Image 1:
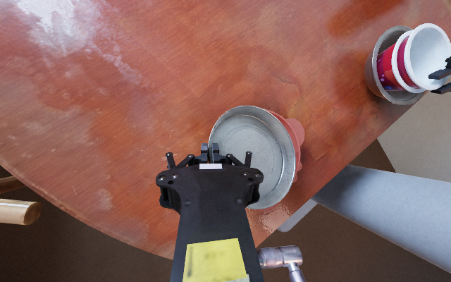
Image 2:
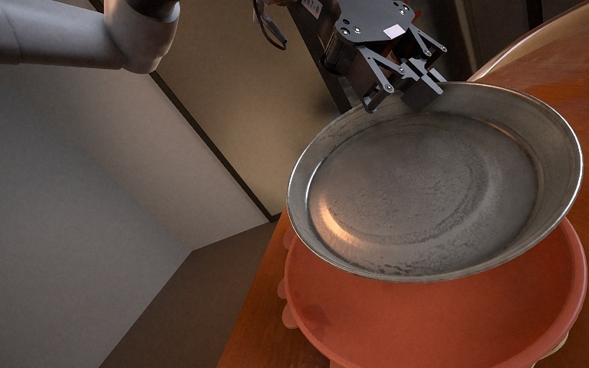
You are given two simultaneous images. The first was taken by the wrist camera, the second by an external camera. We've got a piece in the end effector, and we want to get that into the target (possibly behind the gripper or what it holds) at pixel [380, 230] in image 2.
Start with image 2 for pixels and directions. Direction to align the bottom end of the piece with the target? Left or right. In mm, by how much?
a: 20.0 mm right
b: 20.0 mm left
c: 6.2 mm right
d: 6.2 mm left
b
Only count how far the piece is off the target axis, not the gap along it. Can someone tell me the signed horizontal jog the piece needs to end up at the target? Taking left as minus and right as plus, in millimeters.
-20.0 mm
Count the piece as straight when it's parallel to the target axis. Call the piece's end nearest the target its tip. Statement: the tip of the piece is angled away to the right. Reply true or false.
false
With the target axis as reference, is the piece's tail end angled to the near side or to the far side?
near side
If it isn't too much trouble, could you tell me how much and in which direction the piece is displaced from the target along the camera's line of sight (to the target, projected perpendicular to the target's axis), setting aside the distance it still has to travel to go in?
16.7 mm away from the camera
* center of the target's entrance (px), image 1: (258, 155)
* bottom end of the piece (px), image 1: (249, 155)
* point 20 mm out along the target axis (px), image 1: (264, 157)
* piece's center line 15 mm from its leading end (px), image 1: (255, 154)
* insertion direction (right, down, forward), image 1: [-0.21, -0.03, 0.98]
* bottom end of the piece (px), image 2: (389, 178)
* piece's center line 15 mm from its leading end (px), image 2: (384, 163)
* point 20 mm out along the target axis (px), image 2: (368, 209)
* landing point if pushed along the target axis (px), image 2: (402, 205)
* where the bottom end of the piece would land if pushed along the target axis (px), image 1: (243, 154)
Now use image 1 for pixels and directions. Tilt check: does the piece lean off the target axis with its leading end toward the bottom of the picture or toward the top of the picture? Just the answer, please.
down
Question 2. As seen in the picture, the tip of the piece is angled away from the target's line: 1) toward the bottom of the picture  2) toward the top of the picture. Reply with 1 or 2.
1
